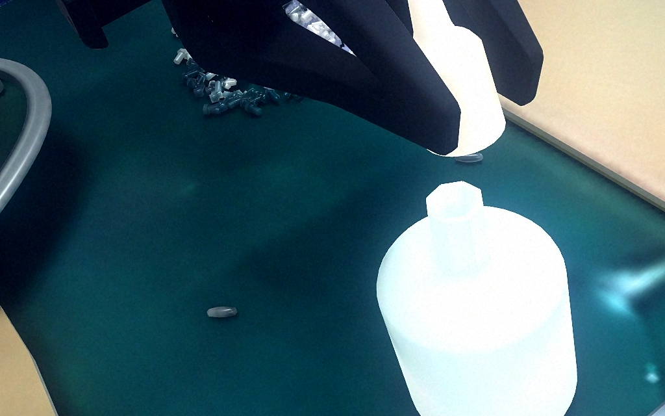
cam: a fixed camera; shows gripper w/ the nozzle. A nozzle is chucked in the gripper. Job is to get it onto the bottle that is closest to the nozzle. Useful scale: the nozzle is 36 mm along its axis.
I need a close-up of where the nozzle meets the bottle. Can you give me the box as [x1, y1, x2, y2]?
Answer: [330, 0, 660, 330]
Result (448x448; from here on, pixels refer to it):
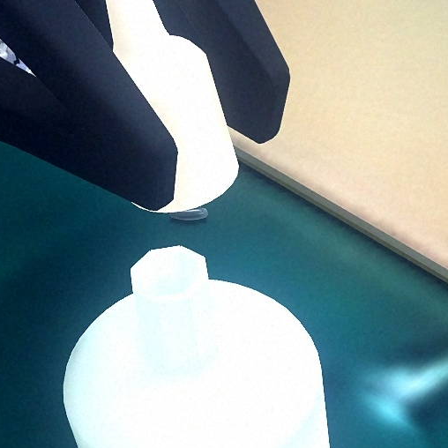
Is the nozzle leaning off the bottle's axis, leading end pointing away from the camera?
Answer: No
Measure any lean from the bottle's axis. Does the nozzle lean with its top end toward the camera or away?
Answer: away
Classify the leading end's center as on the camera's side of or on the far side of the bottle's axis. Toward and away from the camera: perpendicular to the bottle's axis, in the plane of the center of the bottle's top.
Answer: Camera's side
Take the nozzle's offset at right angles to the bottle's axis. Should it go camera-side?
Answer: No.
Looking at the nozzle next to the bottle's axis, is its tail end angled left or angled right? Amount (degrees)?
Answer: Left, 4°
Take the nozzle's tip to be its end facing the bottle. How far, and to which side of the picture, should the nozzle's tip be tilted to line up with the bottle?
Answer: 4° to the left
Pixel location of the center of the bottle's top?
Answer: (169, 273)
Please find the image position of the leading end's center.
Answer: (181, 176)
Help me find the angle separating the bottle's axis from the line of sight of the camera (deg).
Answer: 45°
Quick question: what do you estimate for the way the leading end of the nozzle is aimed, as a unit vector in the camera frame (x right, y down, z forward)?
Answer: [0.30, 0.74, 0.60]
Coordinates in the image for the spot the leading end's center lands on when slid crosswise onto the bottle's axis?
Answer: (151, 176)
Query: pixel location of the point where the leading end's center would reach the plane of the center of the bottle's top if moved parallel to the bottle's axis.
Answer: (196, 274)
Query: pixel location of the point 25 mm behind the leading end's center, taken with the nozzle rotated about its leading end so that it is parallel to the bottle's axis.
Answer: (158, 36)
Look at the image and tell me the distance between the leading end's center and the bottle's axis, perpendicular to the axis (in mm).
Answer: 4.5 mm
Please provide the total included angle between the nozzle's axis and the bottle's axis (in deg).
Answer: 7°
